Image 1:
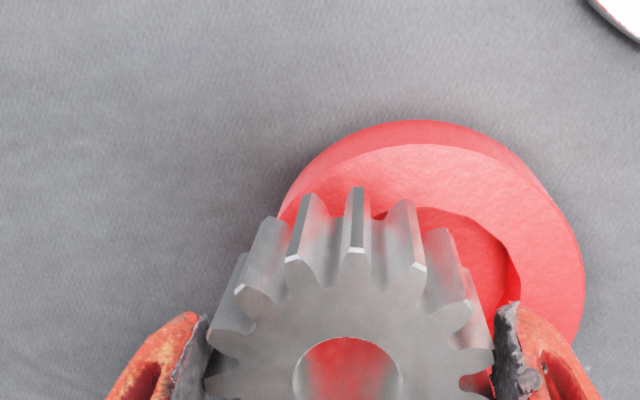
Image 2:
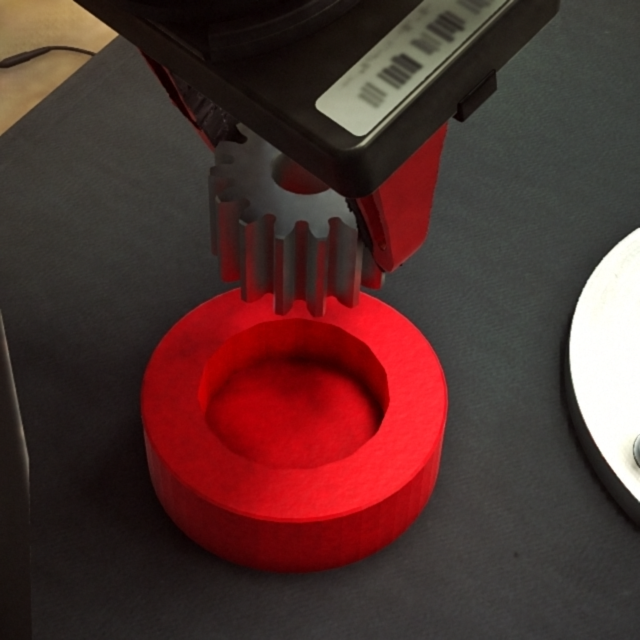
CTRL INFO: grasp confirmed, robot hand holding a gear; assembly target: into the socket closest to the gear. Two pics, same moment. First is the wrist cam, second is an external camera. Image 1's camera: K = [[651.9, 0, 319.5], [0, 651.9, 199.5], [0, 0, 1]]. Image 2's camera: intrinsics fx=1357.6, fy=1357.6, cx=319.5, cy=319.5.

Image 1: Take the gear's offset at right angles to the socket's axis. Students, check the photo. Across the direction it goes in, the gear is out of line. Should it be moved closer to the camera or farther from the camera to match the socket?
Farther
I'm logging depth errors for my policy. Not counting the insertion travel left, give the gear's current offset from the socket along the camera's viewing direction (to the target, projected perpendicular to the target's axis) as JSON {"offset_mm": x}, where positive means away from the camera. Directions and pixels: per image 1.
{"offset_mm": -15.9}
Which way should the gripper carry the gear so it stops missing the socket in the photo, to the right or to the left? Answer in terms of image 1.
It should carry it to the right.
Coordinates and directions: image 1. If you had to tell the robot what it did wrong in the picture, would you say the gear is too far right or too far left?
I'd say it's too far left.
